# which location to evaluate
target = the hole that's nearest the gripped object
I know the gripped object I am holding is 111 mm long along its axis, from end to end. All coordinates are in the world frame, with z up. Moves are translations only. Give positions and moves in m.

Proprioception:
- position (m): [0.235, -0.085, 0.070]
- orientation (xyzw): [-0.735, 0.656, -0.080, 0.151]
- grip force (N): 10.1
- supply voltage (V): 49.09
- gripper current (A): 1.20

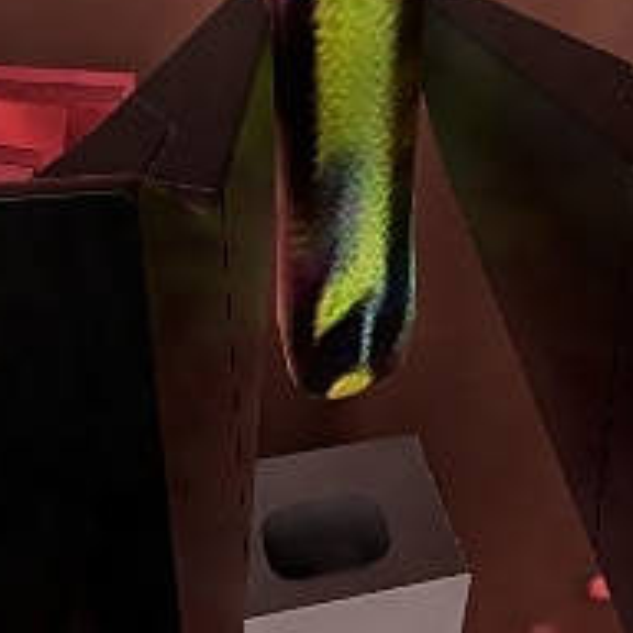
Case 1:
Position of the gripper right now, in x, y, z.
[0.235, -0.085, 0.070]
